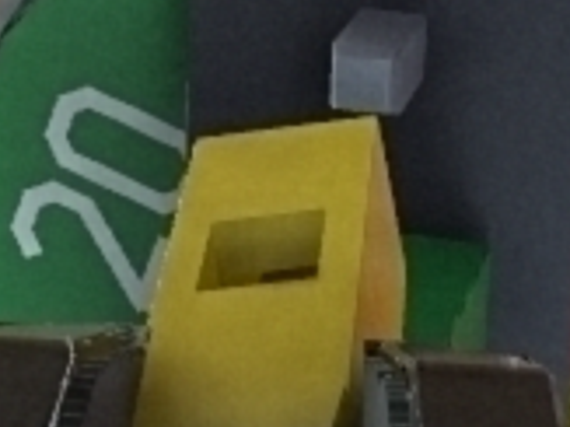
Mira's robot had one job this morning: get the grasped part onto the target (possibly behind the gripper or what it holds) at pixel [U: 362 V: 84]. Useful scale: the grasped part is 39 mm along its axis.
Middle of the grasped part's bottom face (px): [302, 206]
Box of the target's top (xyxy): [328, 50, 395, 119]
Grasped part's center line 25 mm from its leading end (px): [272, 392]
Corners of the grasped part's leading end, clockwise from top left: [195, 137], [377, 113], [406, 273], [230, 294]
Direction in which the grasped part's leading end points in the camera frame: [0.05, -0.42, 0.91]
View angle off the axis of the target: 23 degrees
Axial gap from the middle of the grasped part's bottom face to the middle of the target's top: 26.5 mm
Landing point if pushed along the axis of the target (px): [378, 95]
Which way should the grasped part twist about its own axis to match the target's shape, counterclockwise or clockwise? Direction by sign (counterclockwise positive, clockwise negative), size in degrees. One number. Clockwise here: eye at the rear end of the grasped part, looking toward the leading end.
-11
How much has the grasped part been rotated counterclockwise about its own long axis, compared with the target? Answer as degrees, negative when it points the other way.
11
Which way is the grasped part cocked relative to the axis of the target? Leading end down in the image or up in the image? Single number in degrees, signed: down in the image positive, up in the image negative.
-7
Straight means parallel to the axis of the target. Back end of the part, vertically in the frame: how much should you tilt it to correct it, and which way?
7°, up
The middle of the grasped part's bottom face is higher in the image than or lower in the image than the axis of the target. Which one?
Lower
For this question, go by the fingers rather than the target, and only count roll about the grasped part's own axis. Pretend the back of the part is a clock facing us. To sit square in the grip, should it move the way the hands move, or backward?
It should move the way the hands move, 13°.
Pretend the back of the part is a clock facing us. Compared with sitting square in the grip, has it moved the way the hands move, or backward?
It has moved backward, 13°.
